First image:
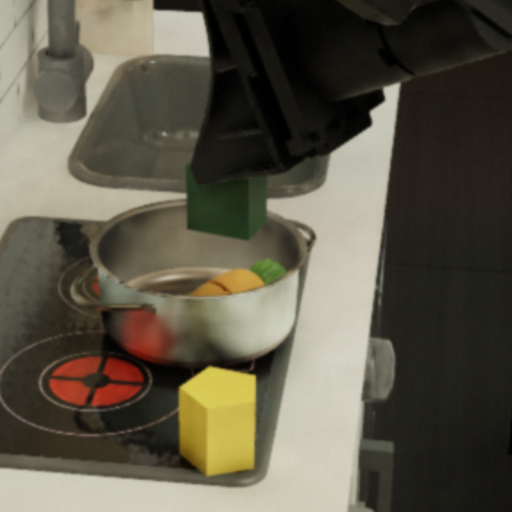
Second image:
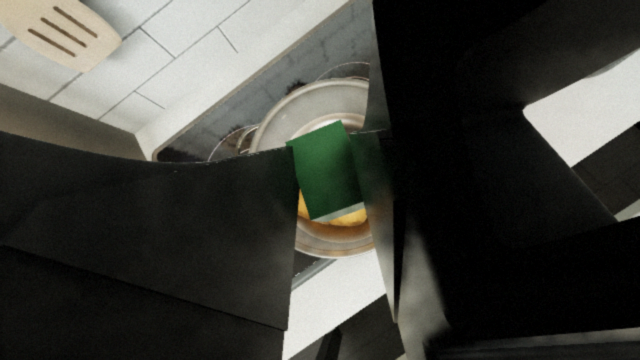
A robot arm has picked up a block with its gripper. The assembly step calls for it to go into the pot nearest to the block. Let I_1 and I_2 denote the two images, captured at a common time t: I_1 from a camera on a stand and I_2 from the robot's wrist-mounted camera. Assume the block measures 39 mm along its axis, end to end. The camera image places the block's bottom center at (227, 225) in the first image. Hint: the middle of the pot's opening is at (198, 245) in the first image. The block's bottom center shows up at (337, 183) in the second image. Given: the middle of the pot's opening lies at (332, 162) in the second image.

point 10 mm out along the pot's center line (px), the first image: (198, 229)
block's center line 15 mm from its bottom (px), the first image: (227, 200)
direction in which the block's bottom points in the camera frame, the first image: [0.01, 0.88, 0.47]
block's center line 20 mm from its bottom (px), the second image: (332, 177)
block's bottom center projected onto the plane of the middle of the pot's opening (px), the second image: (340, 187)
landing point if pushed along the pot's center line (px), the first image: (226, 251)

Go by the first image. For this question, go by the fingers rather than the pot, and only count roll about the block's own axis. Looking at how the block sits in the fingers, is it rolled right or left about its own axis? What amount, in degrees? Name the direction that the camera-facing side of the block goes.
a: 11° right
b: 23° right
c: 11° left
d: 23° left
a

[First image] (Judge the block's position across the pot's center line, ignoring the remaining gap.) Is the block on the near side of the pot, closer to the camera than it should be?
Yes

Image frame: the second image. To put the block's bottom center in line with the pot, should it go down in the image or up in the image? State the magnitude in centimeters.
1.67 cm up

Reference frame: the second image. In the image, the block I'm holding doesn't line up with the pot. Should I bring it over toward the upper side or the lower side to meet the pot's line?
upper
